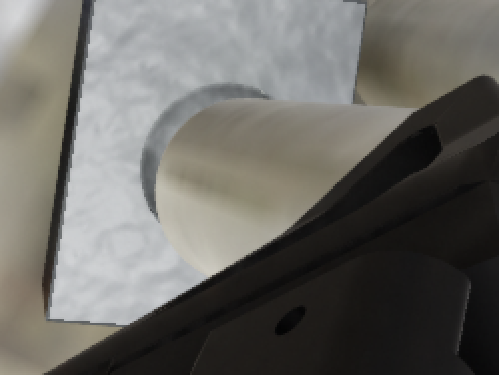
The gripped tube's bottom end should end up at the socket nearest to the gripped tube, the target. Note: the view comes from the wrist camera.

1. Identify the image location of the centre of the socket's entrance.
(224, 166)
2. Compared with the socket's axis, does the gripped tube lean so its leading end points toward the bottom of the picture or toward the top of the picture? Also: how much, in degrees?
down, 5.1 deg
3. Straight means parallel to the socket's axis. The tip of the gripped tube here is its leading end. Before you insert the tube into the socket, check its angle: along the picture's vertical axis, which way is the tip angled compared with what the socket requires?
Down
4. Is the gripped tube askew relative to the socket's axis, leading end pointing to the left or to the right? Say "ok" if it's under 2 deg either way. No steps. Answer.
left
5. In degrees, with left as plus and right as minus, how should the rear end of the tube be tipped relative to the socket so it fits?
+5.3°
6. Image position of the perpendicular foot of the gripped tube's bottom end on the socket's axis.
(245, 186)
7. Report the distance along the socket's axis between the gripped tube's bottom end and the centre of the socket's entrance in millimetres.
Hard to tell from nearly end-on: about 17 to 51 mm. A side view would settle it.
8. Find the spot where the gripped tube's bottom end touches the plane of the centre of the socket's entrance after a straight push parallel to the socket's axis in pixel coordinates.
(223, 169)
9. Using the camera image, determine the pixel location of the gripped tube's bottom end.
(244, 189)
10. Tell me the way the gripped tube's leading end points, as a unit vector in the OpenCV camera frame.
[-0.31, 0.08, 0.95]
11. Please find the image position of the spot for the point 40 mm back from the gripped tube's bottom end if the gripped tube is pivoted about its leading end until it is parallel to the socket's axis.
(279, 223)
